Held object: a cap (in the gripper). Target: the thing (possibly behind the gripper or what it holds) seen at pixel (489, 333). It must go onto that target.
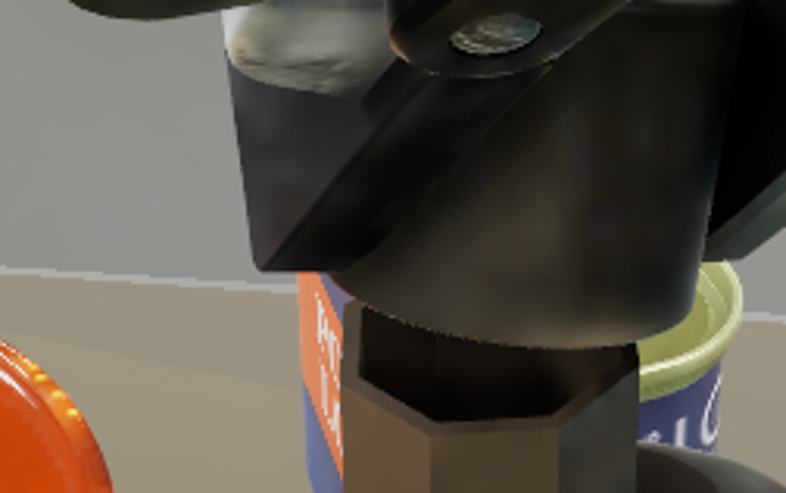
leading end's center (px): [509, 277]
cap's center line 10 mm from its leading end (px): [529, 158]
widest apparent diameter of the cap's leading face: 376 px
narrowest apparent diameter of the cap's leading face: 126 px
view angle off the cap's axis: 71°
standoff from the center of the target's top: 5 mm
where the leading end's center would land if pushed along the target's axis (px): [509, 327]
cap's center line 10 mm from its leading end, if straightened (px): [509, 172]
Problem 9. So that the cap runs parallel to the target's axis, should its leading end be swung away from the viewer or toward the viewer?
away
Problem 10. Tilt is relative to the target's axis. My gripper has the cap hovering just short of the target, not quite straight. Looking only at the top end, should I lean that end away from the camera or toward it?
Toward the camera.
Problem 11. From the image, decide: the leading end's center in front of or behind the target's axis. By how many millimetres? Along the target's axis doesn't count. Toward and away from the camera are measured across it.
1 mm behind
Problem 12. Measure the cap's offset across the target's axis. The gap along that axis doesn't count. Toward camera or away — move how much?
1 mm toward the camera.
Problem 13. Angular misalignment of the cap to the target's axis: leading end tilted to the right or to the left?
left
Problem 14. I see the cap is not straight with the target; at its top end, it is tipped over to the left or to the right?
It is tipped to the right.
